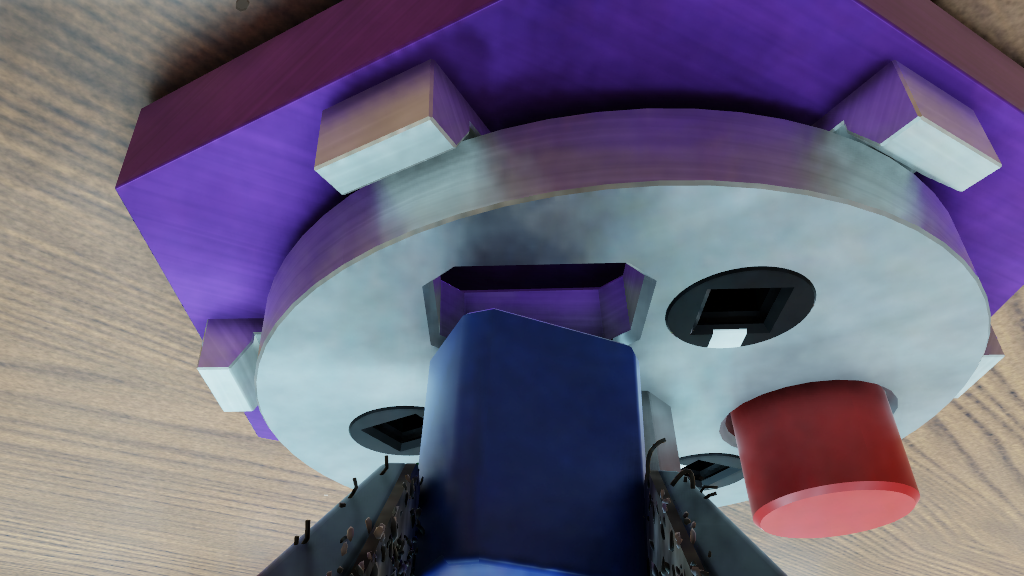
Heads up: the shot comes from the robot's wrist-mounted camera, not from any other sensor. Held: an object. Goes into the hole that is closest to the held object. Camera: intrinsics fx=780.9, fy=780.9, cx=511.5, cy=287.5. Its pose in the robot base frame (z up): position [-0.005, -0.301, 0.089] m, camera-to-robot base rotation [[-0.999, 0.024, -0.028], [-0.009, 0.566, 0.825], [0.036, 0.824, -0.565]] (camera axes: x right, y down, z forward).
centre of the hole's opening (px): (537, 314)

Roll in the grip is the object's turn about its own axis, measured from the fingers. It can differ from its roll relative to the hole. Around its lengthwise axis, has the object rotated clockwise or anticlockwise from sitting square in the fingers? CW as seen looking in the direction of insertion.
clockwise
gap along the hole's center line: 2.5 mm
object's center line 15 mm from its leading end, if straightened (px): (539, 457)
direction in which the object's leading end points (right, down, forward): [0.04, -0.82, 0.58]

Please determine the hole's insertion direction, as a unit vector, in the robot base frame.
[0.00, 0.00, -1.00]

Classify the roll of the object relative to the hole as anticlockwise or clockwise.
clockwise

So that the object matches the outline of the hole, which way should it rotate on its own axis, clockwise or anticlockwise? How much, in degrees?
23° anticlockwise

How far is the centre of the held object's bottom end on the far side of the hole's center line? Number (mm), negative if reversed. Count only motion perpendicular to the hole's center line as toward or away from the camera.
6.6

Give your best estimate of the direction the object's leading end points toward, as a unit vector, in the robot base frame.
[-0.07, 0.01, -1.00]
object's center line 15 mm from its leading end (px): (531, 456)

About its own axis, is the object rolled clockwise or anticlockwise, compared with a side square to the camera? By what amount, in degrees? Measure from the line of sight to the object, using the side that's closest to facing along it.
24° clockwise

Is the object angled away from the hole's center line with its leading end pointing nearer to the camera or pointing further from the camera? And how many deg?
1° further
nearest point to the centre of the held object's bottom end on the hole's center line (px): (538, 330)
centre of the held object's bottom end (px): (533, 355)
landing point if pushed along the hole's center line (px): (532, 339)

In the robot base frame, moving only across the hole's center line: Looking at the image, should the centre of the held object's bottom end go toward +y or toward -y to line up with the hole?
-y

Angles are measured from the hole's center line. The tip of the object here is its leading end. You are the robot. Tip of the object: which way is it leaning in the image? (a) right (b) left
a

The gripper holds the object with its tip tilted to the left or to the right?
The tip is tilted to the right.
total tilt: 4°
